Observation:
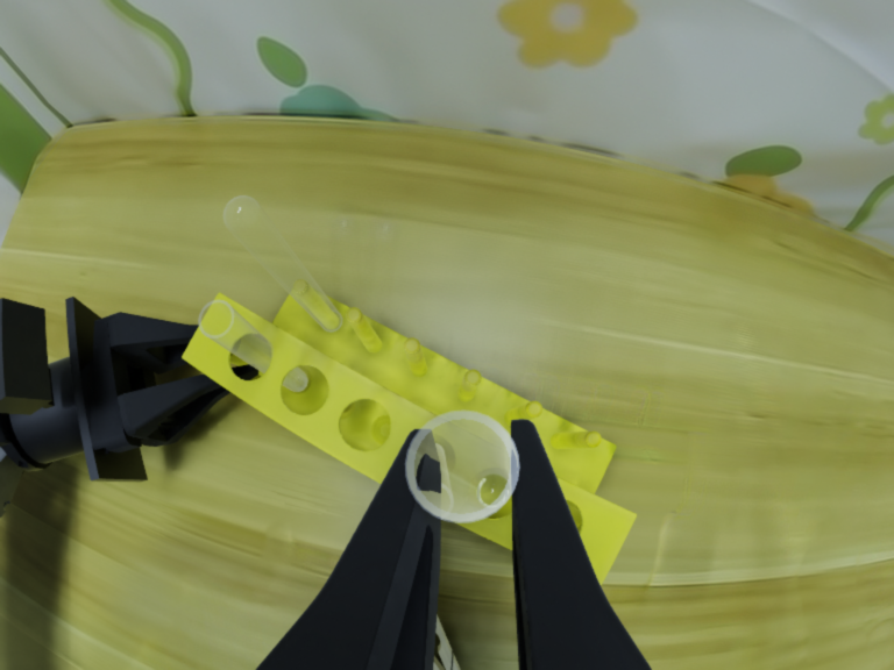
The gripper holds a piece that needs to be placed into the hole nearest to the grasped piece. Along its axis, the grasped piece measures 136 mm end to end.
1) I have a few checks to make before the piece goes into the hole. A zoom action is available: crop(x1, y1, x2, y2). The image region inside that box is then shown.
crop(420, 420, 540, 540)
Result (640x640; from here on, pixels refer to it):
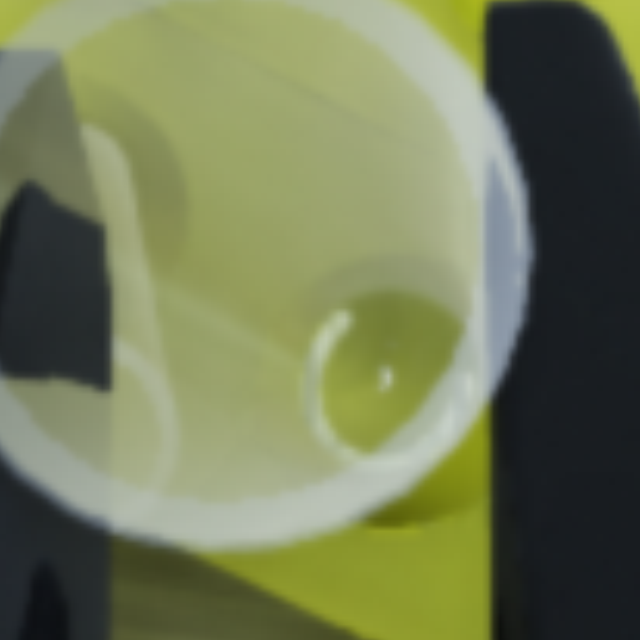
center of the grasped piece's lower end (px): (391, 381)
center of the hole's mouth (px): (397, 394)
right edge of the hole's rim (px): (538, 389)
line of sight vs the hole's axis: 9°
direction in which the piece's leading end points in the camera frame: [0.13, 0.35, 0.93]
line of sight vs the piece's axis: 2°

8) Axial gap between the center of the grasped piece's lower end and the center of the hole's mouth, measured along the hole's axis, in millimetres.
Can't tell exactly from nearly end-on: probably 5 to 27 mm. A side view would settle it.
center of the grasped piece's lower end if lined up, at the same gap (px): (412, 406)
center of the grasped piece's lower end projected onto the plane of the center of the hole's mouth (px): (377, 370)

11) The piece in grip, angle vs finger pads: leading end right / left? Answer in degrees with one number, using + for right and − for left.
0

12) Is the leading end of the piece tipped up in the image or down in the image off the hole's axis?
down

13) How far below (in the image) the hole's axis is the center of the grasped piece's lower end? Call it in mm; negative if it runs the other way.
-2.0

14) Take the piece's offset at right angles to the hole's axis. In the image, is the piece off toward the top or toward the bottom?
Top

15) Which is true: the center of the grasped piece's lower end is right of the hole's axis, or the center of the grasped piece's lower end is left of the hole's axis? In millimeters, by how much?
left, 1.7 mm

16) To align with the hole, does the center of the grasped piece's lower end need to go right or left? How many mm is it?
right, 1.7 mm

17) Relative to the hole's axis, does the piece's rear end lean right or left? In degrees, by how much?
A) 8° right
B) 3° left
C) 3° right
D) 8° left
D

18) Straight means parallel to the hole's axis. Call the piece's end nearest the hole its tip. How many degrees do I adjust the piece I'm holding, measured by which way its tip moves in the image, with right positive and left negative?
-8°
